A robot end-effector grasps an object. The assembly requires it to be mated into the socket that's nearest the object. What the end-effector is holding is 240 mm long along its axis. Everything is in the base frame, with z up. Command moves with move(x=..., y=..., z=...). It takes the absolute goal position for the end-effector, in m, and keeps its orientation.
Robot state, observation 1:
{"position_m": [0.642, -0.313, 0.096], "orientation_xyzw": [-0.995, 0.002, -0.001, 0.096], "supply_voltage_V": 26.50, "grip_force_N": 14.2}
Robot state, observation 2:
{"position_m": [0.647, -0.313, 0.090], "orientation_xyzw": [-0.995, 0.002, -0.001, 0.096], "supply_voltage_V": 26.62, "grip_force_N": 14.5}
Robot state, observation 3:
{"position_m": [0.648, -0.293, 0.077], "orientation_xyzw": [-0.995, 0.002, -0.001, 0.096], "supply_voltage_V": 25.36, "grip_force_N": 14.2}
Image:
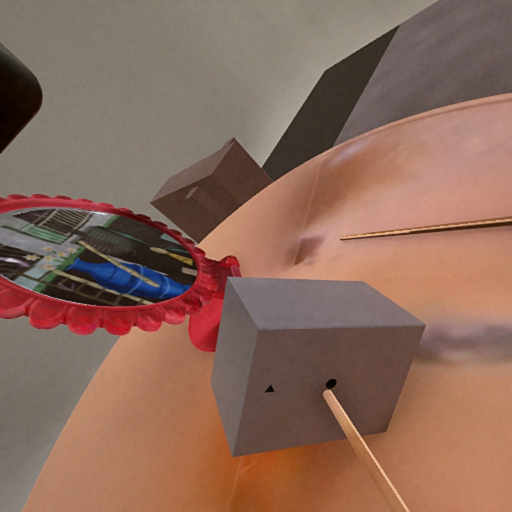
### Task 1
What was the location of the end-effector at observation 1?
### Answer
[0.642, -0.313, 0.096]
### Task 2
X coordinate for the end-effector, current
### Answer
0.648
